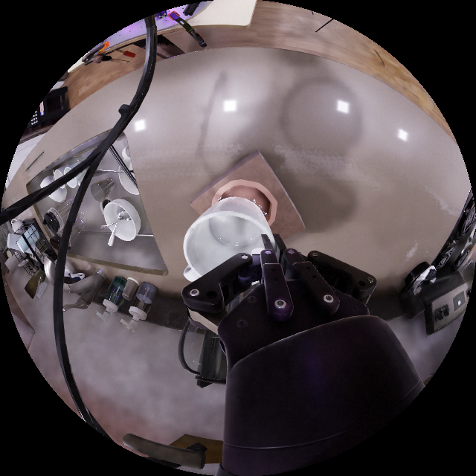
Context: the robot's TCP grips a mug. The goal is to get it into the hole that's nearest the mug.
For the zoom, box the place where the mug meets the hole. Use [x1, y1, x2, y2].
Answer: [150, 150, 310, 310]
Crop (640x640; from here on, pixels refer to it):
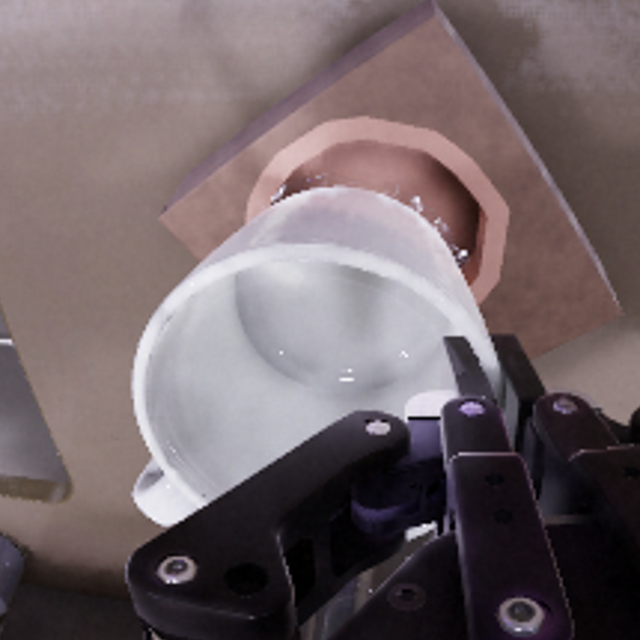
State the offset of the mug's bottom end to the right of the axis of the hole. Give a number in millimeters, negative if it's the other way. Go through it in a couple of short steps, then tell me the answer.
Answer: Leading end at (344, 293), hole at (375, 245)
Gap along the axis ≈ 32.9 mm
Pushed straight in, it lands at (352, 242)
Its miss has a component of 23.0 px to the left
Scale that way ≈ 2.76 px/mm
Offset = 23.0 / 2.76 = 8.3 mm
=> -8.3
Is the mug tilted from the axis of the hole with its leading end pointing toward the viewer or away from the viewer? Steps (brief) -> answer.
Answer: If it were straight, the mug would be seen about 34° from end-on
It's seen about 27° from end-on
Its back end leans 34 - 27 = 7° toward the viewer, so its leading end points away from the viewer
=> Away
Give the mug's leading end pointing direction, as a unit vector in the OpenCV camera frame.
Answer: [0.08, -0.52, 0.85]
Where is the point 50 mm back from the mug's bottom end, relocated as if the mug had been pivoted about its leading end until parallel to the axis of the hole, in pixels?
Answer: (329, 400)
